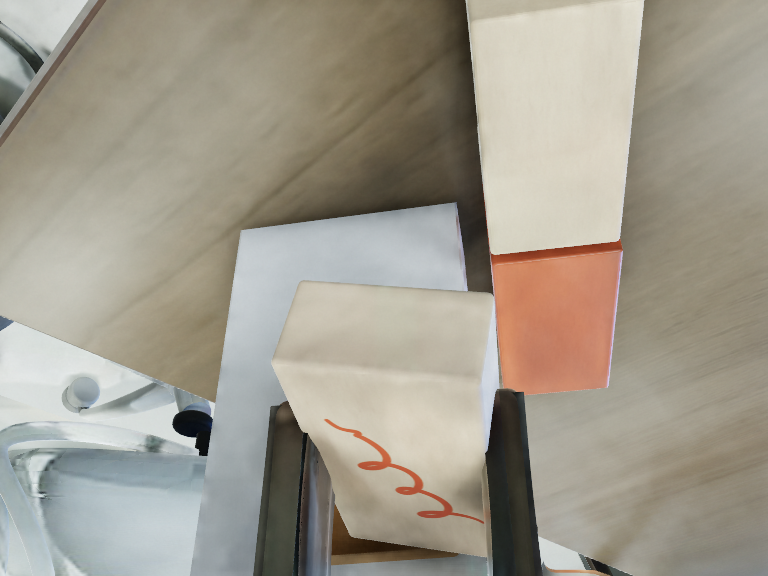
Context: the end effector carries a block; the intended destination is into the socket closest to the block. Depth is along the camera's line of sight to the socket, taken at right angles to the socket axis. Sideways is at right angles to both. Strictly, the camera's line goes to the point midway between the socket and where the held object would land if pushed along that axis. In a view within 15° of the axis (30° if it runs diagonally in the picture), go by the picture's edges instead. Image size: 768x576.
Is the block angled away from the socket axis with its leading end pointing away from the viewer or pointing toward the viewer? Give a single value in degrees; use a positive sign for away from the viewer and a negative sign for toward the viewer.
-0.4
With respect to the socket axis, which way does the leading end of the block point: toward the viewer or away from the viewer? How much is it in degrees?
Toward, 0.4°
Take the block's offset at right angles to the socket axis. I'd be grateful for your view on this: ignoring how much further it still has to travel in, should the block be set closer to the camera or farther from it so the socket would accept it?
farther
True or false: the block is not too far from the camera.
True
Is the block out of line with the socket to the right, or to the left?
right
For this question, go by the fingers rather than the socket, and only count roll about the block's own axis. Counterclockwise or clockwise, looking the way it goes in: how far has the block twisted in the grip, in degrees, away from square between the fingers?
clockwise, 10.9 degrees
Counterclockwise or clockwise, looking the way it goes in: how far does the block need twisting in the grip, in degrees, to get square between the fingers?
counterclockwise, 10.9 degrees
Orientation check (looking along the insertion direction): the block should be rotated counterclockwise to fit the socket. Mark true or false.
True
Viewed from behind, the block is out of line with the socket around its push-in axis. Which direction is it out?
Clockwise
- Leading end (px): [428, 511]
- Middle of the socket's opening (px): [363, 509]
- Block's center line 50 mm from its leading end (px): [392, 367]
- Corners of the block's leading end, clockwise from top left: [366, 466], [506, 484], [497, 560], [348, 538]
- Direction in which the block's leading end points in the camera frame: [0.15, 0.63, 0.76]
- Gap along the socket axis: 2.9 mm
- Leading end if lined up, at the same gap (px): [360, 503]
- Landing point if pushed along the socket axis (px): [430, 516]
